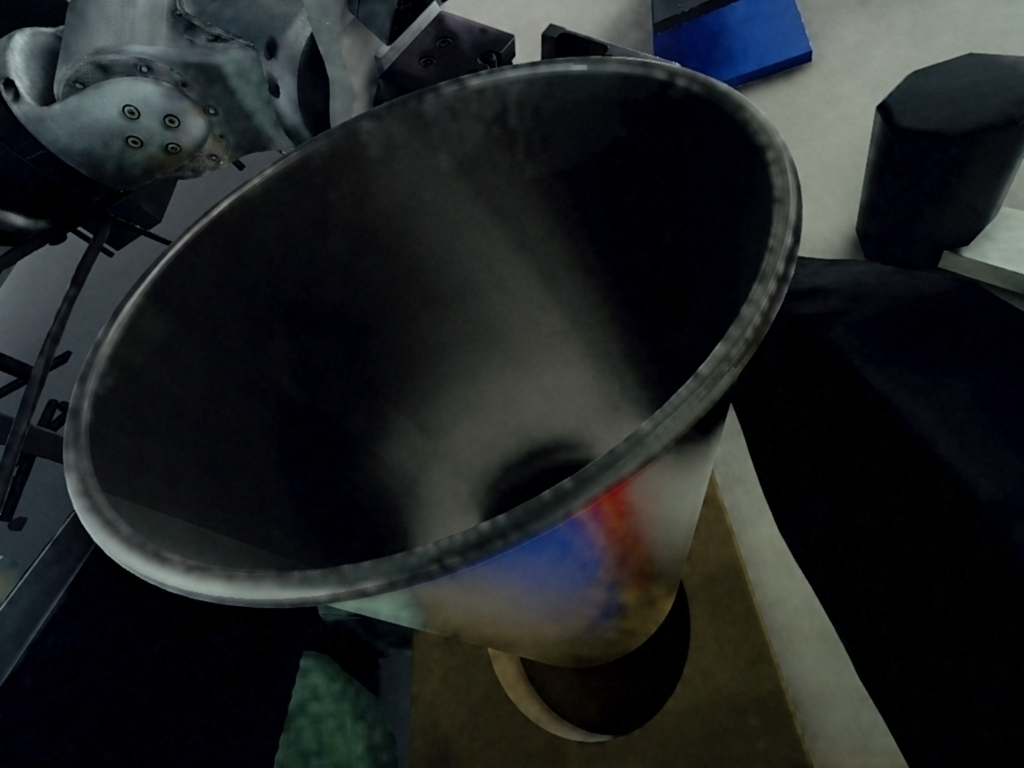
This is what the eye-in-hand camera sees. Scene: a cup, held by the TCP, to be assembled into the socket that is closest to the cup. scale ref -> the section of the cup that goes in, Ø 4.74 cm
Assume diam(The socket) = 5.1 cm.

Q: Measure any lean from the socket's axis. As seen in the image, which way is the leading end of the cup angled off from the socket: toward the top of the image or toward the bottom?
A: bottom
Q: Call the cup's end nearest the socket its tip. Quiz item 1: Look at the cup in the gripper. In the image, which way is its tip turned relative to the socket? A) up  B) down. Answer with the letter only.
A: B
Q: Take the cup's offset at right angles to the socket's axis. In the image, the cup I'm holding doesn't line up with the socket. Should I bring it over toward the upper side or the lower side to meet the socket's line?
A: lower
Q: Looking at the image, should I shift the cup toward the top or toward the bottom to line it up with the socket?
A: Shift it toward the bottom of the image.
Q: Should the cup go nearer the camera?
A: No
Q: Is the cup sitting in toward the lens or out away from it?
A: in
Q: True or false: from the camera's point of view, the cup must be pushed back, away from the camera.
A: True
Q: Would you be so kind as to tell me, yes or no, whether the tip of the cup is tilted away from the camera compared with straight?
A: Yes
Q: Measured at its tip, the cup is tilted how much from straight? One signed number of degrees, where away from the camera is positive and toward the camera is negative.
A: +5°
